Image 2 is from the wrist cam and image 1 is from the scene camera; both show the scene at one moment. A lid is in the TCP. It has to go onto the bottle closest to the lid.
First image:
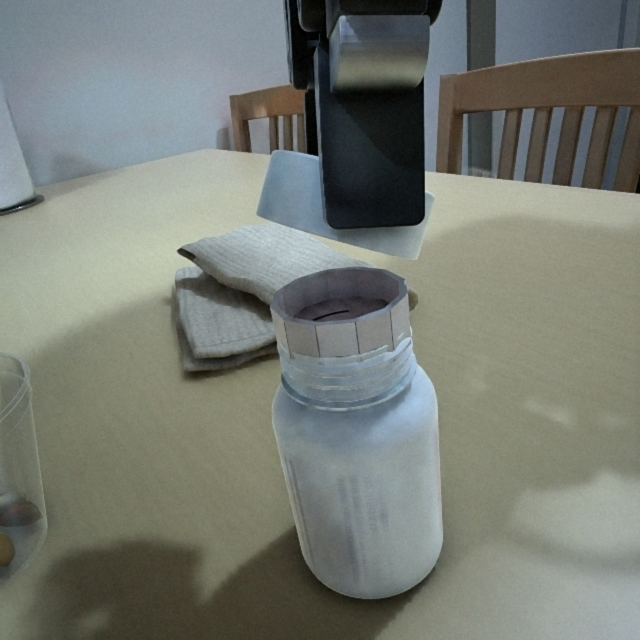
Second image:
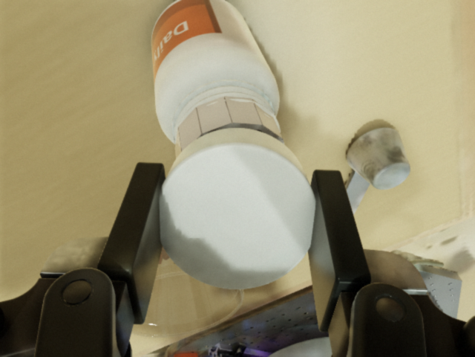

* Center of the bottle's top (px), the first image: [338, 292]
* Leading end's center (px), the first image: [336, 237]
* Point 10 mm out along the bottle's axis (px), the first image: [333, 258]
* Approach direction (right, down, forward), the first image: [0.14, 0.88, 0.45]
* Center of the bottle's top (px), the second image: [234, 168]
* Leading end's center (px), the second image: [236, 197]
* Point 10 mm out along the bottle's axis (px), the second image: [240, 189]
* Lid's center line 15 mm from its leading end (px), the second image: [236, 219]
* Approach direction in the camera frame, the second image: [-0.19, -0.70, 0.69]
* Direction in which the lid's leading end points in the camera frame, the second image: [0.01, -0.35, 0.94]
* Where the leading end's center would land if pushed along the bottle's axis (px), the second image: [228, 165]
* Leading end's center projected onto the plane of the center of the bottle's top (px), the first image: [343, 288]
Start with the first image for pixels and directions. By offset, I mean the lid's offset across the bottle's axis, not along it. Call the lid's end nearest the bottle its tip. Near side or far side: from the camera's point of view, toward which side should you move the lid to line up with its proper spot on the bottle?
Near side
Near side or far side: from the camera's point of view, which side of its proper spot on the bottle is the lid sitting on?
Far side
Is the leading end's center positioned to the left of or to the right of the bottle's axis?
Right
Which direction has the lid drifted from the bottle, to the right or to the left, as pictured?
It has drifted to the right.
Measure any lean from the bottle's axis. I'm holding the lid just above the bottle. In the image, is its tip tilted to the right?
No
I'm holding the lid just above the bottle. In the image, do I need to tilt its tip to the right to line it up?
Yes
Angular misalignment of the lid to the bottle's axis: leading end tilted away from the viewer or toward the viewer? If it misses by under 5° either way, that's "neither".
Toward
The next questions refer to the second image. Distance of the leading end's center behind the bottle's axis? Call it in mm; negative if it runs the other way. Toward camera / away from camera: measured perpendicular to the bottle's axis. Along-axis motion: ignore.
-2
